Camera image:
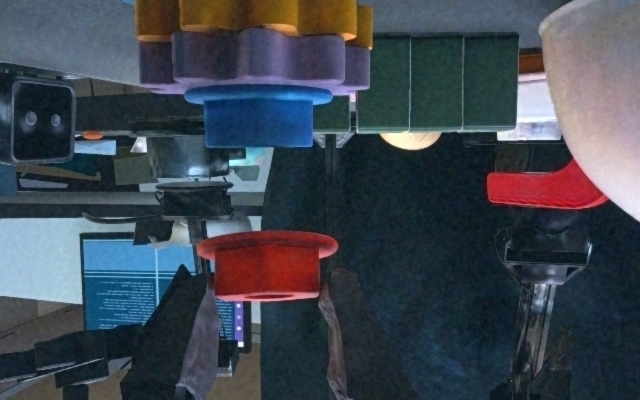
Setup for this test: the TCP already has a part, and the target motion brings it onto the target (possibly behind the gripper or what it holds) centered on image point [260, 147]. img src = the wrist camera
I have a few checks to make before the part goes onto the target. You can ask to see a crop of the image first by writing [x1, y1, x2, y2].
[130, 110, 380, 360]
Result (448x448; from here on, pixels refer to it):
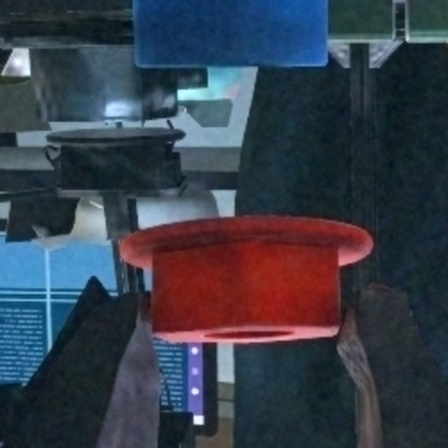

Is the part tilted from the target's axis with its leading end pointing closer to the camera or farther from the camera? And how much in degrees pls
21° farther

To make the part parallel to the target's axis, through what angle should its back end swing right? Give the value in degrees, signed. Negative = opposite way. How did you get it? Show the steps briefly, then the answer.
Leading end at (248, 240)
10 mm back along its center line: (249, 312)
If it were straight, that would be at (249, 310)
The difference has a component of 0.6 px left
At about 7.29 px/mm, that's 0.6 / 7.29 = 0.1 mm
Its back end leans asin(0.1 / 10) = 1° that way, so its leading end points right
So: 1

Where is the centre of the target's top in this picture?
(234, 67)

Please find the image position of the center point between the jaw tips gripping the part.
(247, 279)

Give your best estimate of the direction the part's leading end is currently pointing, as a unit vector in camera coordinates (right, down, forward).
[-0.04, -0.96, 0.26]

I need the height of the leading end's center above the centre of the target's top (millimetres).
23.9

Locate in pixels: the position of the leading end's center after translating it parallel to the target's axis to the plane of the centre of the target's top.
(244, 66)

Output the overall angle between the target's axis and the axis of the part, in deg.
22
